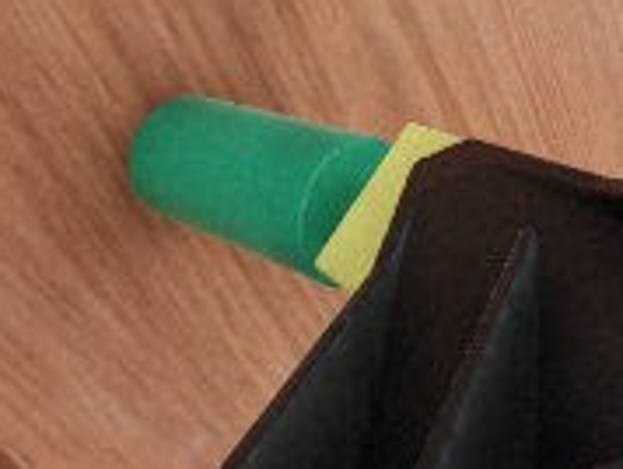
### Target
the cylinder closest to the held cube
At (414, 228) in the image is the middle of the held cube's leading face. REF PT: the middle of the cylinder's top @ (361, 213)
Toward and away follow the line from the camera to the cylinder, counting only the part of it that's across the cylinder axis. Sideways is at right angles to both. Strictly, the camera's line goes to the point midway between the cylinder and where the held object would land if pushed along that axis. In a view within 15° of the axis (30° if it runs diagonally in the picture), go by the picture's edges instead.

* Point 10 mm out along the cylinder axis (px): (398, 225)
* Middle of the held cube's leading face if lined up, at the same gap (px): (404, 227)
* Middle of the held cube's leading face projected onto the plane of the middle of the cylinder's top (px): (371, 214)
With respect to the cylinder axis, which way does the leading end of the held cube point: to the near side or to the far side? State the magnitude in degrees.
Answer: Far side, 15°
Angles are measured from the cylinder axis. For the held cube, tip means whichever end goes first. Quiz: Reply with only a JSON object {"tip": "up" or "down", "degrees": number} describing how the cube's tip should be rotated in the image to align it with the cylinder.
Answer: {"tip": "down", "degrees": 6}
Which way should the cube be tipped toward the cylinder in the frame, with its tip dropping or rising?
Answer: dropping
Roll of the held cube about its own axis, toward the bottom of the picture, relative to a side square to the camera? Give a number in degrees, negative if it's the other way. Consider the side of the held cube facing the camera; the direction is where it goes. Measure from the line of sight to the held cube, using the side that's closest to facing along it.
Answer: -6
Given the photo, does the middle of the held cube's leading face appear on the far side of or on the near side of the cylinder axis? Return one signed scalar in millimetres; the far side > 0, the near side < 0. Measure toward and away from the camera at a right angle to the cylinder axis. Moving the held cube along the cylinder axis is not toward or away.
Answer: +2.8
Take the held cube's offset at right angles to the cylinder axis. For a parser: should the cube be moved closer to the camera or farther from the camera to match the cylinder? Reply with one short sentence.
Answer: It should be moved closer to the camera.
